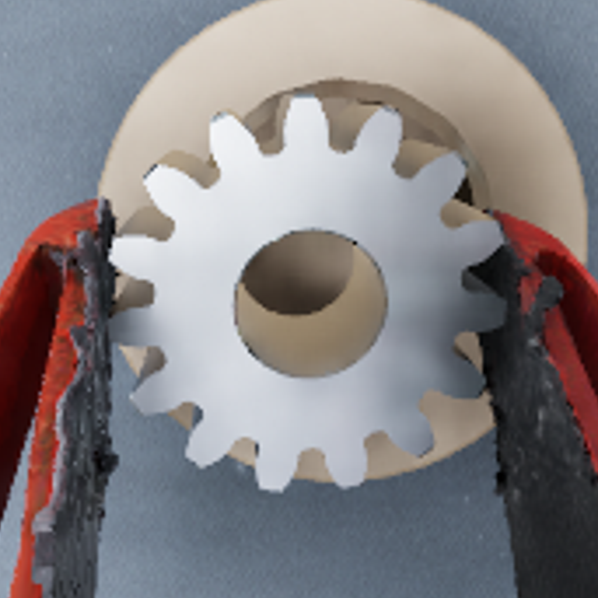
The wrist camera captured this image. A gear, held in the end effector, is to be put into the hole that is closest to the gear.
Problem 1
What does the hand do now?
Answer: Tilt the gear's top 6 deg left and 10 deg up in the image, pivoting on its lower end. Move the gear 6.0 mm right and 3.5 mm up in the image. Then guide it straight in.
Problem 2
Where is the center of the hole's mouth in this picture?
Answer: x=341, y=232
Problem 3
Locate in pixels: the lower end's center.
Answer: x=295, y=259
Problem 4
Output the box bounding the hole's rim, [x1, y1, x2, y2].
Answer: [188, 79, 495, 386]
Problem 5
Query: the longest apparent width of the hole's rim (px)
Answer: 310 px
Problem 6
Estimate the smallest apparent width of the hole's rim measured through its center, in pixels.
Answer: 304 px
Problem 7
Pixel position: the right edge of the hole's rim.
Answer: x=496, y=227
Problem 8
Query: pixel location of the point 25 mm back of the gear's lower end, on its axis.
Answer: x=310, y=304
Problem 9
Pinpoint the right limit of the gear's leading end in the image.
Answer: x=457, y=251
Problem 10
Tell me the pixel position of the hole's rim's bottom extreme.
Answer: x=342, y=388
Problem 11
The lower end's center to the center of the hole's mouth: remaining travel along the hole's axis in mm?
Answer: Unclear from nearly end-on: probably 2 to 15 mm. A look from the side would settle it.
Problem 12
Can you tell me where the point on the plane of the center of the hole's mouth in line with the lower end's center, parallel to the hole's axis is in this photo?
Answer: x=298, y=258
